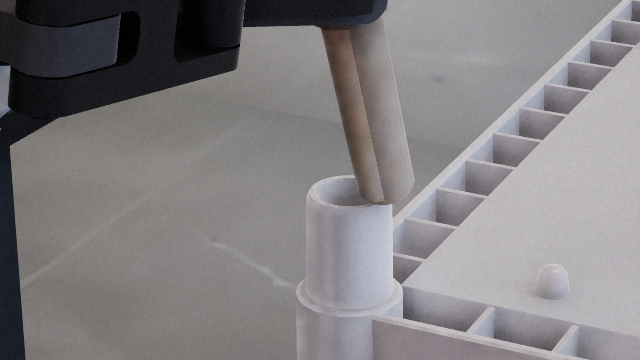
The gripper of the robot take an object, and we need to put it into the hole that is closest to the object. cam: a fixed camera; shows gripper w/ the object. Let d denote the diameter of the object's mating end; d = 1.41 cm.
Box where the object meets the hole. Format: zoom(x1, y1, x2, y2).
zoom(220, 20, 520, 320)
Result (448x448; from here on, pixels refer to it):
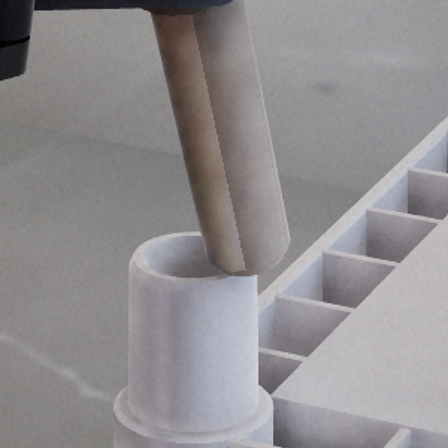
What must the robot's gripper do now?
Tilt the object's rear end 10 degrees right and 7 degrees away from the camera, pivoting on its lower end. Move the object 9 mm left and 6 mm away from the camera. Then slide it straight in.
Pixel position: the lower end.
[248, 259]
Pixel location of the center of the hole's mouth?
[193, 256]
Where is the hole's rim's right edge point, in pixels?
[241, 256]
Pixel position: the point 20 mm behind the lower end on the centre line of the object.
[226, 150]
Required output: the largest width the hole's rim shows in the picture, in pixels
97 px
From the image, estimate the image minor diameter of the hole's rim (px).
41 px
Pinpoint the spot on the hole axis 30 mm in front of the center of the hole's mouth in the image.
[192, 79]
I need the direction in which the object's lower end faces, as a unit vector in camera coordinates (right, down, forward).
[0.19, 0.84, 0.52]
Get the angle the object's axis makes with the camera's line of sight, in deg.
58 degrees
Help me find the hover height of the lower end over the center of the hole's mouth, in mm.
2 mm
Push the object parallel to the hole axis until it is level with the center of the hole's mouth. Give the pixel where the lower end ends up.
[248, 272]
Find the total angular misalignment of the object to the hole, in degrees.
13 degrees
